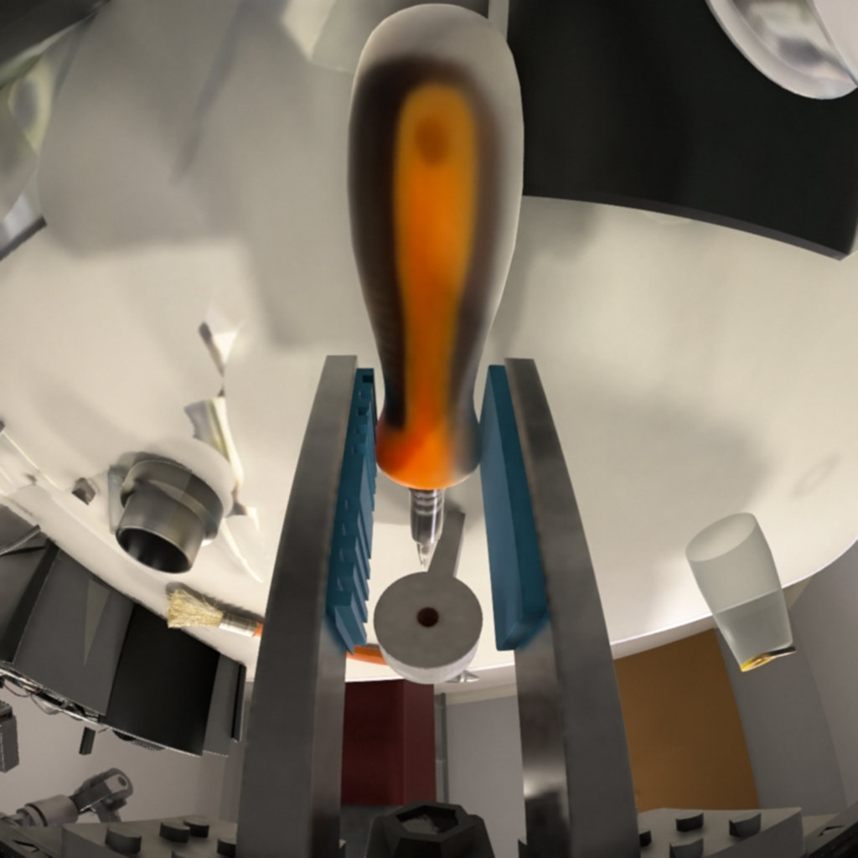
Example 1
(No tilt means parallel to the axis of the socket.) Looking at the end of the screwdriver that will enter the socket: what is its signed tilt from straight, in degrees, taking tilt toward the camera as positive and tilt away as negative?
2.6°

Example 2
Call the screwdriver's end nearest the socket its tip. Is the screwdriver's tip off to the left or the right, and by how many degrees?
The left, 1.8°
